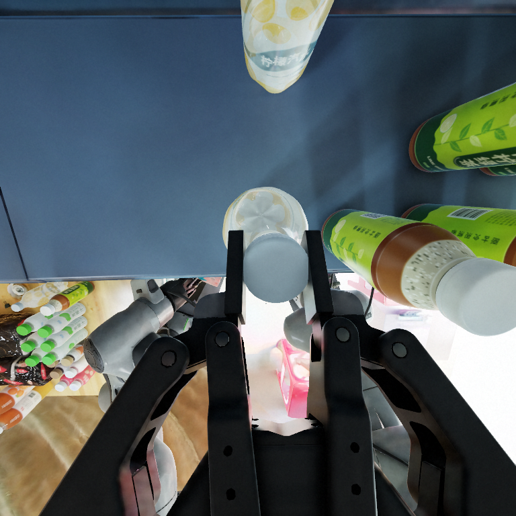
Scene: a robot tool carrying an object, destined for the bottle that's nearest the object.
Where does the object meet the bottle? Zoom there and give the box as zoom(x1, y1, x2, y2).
zoom(240, 210, 340, 310)
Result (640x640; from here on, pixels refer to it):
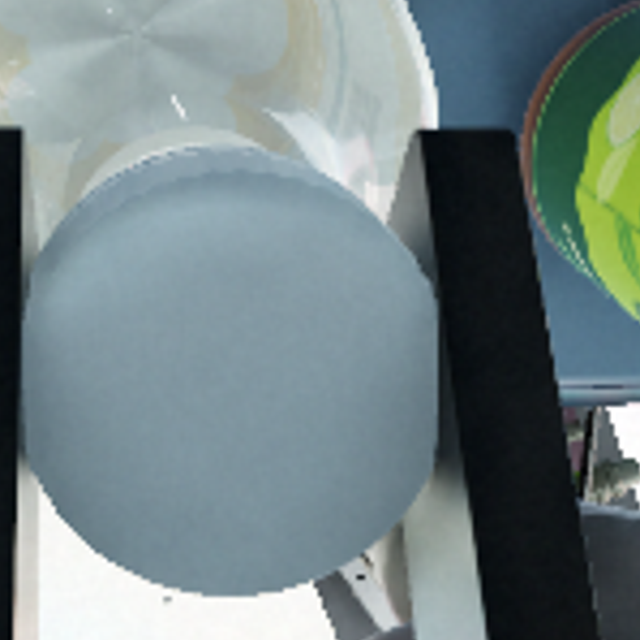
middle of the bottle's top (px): [201, 290]
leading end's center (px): [216, 343]
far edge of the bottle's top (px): [235, 435]
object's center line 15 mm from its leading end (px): [236, 396]
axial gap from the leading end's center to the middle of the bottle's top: 5 mm
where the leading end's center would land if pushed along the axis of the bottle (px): [212, 325]
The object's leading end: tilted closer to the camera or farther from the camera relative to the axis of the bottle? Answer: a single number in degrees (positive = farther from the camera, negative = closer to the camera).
4.6
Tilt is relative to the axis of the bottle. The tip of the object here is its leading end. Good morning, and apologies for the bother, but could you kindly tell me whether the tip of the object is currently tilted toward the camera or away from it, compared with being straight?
Away
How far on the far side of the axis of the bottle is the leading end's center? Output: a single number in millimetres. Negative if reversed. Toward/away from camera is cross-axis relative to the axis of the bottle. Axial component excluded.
3
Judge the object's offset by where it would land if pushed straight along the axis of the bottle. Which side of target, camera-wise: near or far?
Far.
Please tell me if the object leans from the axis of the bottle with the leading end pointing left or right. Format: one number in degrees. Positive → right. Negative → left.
-1.9
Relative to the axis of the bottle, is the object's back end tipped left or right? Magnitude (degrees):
right, 1.9 degrees
